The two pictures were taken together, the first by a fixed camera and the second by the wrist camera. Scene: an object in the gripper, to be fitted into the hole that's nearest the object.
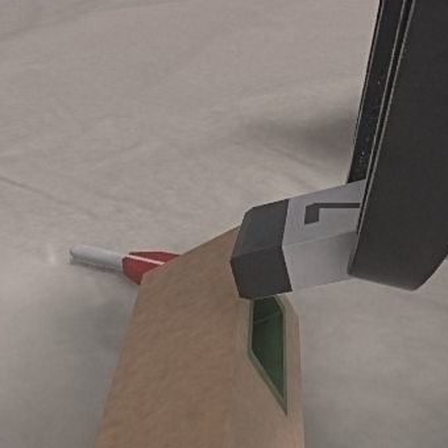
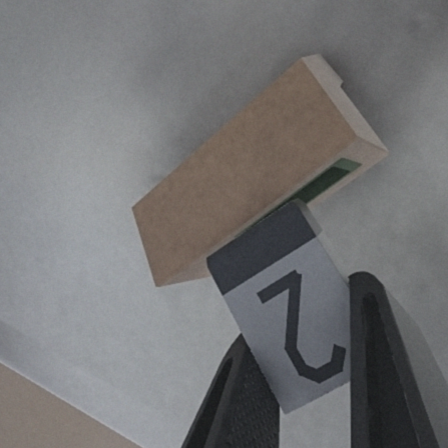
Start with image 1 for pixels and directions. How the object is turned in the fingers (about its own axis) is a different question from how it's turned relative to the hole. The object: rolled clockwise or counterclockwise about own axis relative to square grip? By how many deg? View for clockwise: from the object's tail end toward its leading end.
7° clockwise
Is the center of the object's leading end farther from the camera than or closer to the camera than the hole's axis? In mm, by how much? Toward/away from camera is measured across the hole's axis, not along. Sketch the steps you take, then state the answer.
Image 1: leading end at (241, 252), hole at (268, 328)
Image 2: leading end at (252, 227), hole at (298, 200)
Let g be the gap along the axis, d the offset away from image 1's camera, and s the offset downward in image 1
s ≈ -15.1 mm
In image 1 it looks 0.7 mm out along the axis: 0.97 g + 0.26 d + 0.01 s = 0.7
In image 2 it looks -12.4 mm across the axis (right is positive): 1.0 d - 0.08 s = -12.4
Solving: g = 4.5 mm, d = -13.6 mm
Answer: 13.6 mm closer
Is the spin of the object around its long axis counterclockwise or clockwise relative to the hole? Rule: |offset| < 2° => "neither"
Clockwise
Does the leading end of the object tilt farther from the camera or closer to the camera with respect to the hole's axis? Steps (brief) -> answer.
Leading end at (241, 252)
10 mm back along its center line: (296, 240)
If it were straight, that would be at (292, 228)
The difference has a component of 0.8 px farther from the camera
At about 1.06 px/mm, that's 0.8 / 1.06 = 0.8 mm
Its tail end leans asin(0.8 / 10) = 5° that way, so its leading end points closer to the camera
Answer: Closer
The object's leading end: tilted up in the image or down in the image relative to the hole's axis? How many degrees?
13° up
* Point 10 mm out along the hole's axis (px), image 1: (314, 308)
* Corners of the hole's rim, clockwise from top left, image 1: (255, 265), (282, 311), (283, 400), (251, 349)
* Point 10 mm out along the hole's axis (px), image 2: (316, 233)
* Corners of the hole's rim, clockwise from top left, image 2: (245, 230), (332, 166), (351, 171), (269, 229)
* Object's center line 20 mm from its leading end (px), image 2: (299, 309)
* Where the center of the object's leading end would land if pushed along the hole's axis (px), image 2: (244, 210)
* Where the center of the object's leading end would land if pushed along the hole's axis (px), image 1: (219, 263)
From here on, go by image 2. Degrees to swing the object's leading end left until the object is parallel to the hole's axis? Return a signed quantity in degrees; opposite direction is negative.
-4
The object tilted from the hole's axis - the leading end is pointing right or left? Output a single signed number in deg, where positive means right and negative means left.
-4
